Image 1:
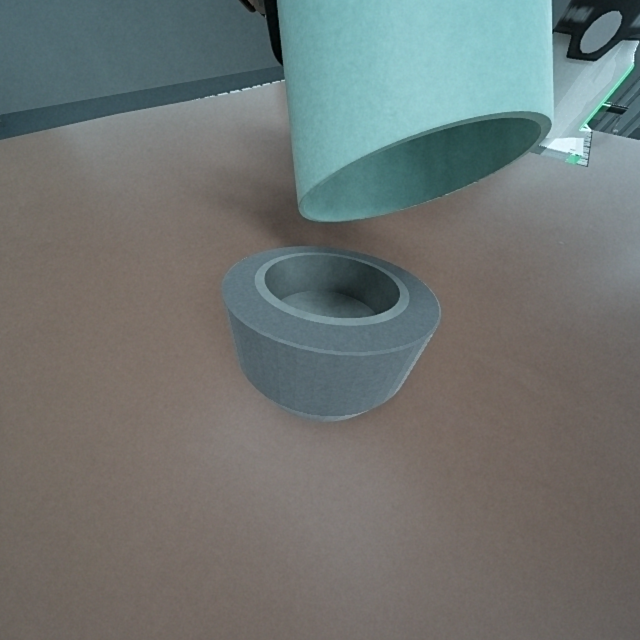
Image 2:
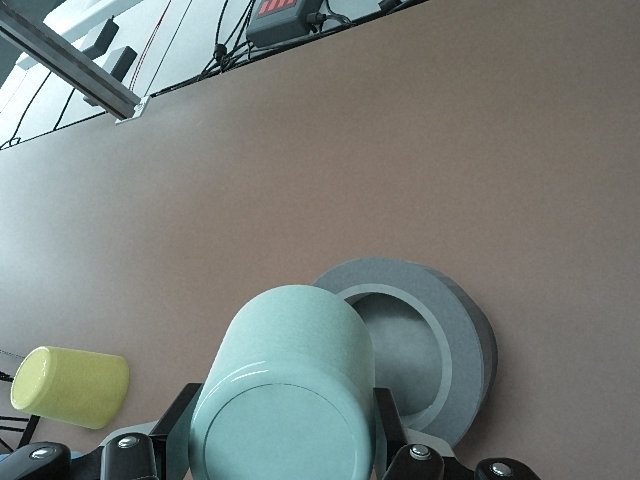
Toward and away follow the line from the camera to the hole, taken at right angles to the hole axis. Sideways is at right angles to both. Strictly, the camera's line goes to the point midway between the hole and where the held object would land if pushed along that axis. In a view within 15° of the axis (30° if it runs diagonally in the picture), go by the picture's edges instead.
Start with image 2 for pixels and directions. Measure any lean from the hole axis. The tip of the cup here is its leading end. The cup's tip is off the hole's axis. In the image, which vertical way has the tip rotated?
Up

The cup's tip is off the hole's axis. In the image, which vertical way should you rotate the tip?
Down

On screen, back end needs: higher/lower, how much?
Higher, 20°

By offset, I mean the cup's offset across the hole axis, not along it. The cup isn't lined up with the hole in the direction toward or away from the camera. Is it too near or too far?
Too far

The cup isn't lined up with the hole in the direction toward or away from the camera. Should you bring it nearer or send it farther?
Nearer

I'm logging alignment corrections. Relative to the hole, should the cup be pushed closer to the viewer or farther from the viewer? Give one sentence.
It should be pushed closer to the viewer.

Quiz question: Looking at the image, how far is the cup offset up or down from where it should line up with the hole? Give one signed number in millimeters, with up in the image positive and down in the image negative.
+13.8 mm

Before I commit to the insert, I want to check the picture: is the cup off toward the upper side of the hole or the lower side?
It's off toward the upper side in the picture.

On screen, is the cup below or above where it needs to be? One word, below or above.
above

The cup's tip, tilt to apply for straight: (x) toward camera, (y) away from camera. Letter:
x
